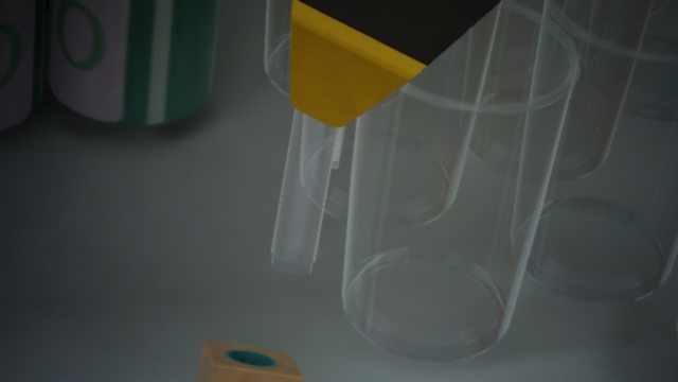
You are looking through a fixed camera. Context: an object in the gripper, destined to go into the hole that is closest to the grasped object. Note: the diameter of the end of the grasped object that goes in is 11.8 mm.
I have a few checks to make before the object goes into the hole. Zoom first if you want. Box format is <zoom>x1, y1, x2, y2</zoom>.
<zoom>130, 22, 490, 382</zoom>
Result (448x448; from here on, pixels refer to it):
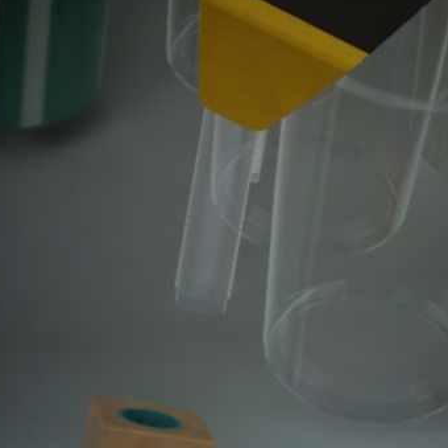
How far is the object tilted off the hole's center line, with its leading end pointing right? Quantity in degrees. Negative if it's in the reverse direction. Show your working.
Leading end at [199, 306]
30 mm back along its center line: [223, 168]
If it were straight, that would be at [227, 167]
The difference has a component of 4.4 px left
At about 4.81 px/mm, that's 4.4 / 4.81 = 0.9 mm
Its back end leans asin(0.9 / 30) = 2° that way, so its leading end points right
Answer: 2
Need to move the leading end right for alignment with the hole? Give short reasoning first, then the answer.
Leading end at [199, 306], hole at [150, 418]
Gap along the axis ≈ 26.6 mm
Pushed straight in, it lands at [175, 426]
Its miss has a component of 26.3 px right
Scale that way ≈ 4.7 px/mm
Offset = 26.3 / 4.7 = 5.6 mm
Answer: No
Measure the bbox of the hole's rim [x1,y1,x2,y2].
[121, 409, 179, 428]
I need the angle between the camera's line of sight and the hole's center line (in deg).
75°
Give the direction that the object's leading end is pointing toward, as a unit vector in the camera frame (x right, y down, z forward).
[-0.17, 0.96, 0.24]
